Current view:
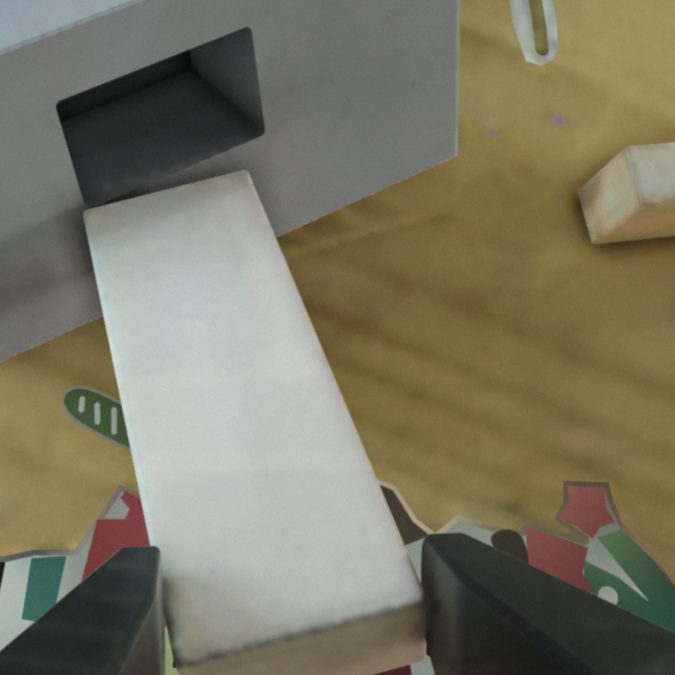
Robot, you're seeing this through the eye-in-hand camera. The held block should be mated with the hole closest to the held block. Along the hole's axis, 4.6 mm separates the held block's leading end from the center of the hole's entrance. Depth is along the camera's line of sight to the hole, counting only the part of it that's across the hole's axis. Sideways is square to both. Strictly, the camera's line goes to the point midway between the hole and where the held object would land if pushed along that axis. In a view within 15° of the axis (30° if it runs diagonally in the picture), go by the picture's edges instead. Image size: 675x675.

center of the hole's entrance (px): (166, 119)
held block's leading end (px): (172, 221)
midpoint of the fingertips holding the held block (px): (278, 590)
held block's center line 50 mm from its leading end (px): (247, 469)
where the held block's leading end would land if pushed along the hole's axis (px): (159, 207)

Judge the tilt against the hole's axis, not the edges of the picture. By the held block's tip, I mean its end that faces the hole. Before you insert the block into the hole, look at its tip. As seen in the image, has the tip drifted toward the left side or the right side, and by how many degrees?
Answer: The right side, 14 degrees

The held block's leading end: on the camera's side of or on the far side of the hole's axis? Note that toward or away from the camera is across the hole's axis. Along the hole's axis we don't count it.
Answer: far side

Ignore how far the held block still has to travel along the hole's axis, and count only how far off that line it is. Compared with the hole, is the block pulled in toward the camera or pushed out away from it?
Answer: Pushed out

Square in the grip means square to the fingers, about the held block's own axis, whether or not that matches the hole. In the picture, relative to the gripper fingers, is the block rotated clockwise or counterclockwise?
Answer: It's rotated counterclockwise.

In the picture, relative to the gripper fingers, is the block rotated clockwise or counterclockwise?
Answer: It's rotated counterclockwise.

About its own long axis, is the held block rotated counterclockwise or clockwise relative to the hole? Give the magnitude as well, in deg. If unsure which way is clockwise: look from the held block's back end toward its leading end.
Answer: 0°
